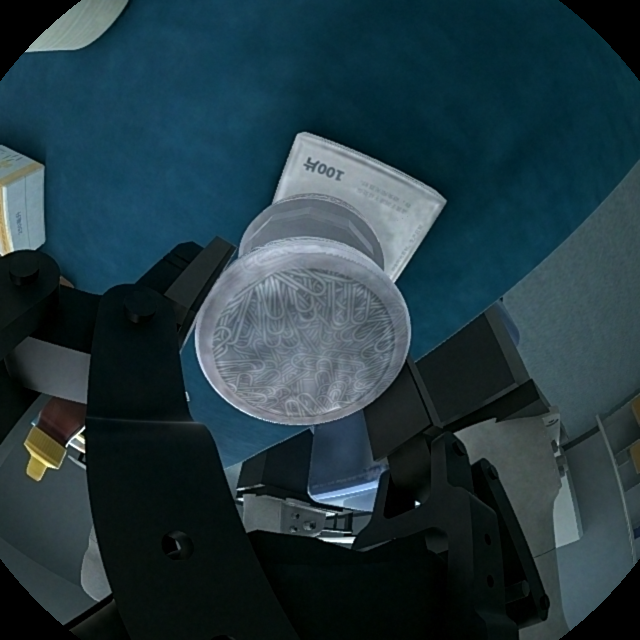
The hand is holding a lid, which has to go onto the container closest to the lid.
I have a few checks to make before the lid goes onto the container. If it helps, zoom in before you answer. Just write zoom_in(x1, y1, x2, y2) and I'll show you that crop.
zoom_in(130, 170, 480, 520)
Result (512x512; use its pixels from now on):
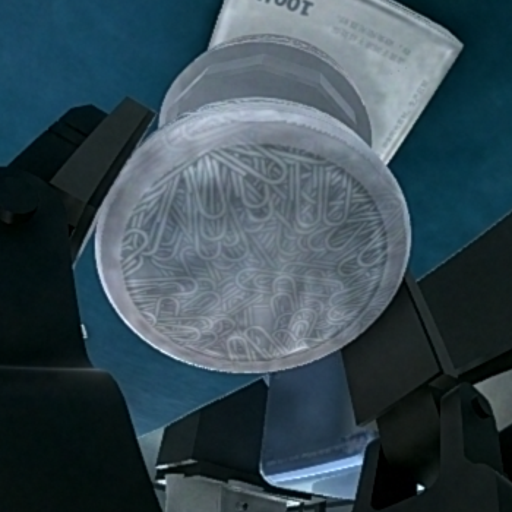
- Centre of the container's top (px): [258, 162]
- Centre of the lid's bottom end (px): [253, 245]
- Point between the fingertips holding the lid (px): [258, 224]
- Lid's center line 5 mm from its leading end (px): [254, 259]
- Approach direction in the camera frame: [0.09, -0.66, 0.75]
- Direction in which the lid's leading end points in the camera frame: [-0.11, -0.50, 0.86]
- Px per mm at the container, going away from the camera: 3.1
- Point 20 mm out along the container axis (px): [247, 210]
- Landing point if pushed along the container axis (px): [269, 163]
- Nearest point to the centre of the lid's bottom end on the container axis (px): [239, 244]
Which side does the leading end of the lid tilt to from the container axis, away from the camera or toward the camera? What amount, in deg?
13.5° away
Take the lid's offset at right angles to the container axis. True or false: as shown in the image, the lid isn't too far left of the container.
True
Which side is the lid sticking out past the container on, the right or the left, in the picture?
right
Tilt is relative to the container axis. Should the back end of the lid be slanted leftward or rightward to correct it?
It should be slanted leftward.
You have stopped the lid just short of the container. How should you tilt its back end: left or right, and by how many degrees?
Left, 9.0°
